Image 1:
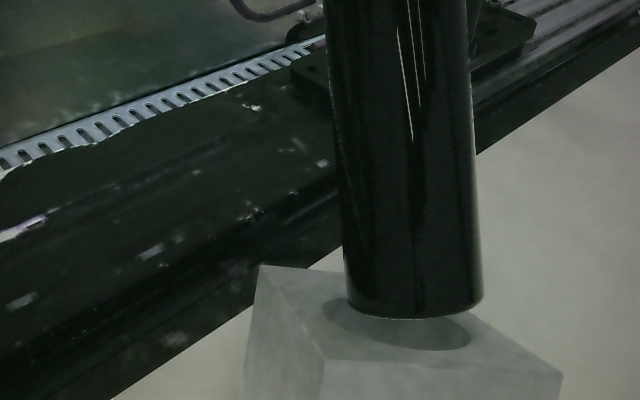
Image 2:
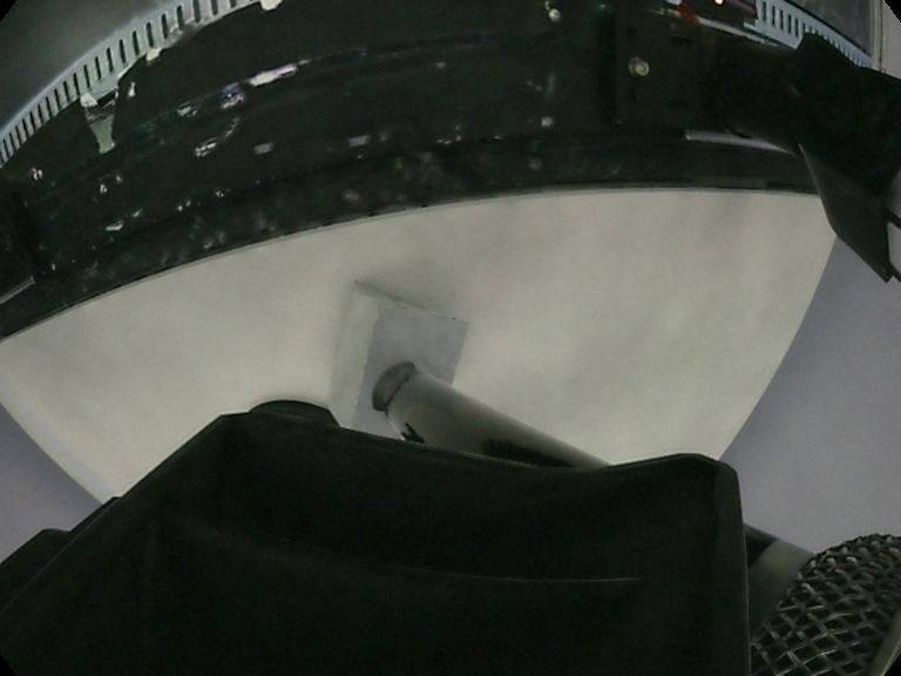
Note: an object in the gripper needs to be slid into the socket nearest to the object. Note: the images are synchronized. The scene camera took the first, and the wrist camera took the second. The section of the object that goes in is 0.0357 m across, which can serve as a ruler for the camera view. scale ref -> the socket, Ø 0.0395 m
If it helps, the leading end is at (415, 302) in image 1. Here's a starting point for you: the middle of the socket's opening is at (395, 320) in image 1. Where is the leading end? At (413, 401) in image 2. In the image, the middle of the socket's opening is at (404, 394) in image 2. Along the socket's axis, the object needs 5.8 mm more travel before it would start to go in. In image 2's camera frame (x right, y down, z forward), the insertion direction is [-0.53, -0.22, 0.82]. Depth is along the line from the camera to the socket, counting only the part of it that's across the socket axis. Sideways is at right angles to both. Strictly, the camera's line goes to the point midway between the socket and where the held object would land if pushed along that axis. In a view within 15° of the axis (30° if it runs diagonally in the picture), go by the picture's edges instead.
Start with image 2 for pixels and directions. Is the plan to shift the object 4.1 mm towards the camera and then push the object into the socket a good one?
Not yet. Swing the object's tail end 14.5° away from the camera, pivoting on its leading end. Then make that move, and push it straight in.
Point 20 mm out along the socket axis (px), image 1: (409, 247)
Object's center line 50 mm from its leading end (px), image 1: (400, 110)
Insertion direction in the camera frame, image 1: [-0.17, 0.98, 0.11]
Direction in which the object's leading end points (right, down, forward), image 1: [0.08, 0.99, 0.07]
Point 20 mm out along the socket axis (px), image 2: (420, 407)
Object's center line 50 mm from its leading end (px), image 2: (444, 427)
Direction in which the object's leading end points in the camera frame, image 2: [-0.35, -0.07, 0.93]
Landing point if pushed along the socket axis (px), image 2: (409, 398)
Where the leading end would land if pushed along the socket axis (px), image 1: (410, 324)
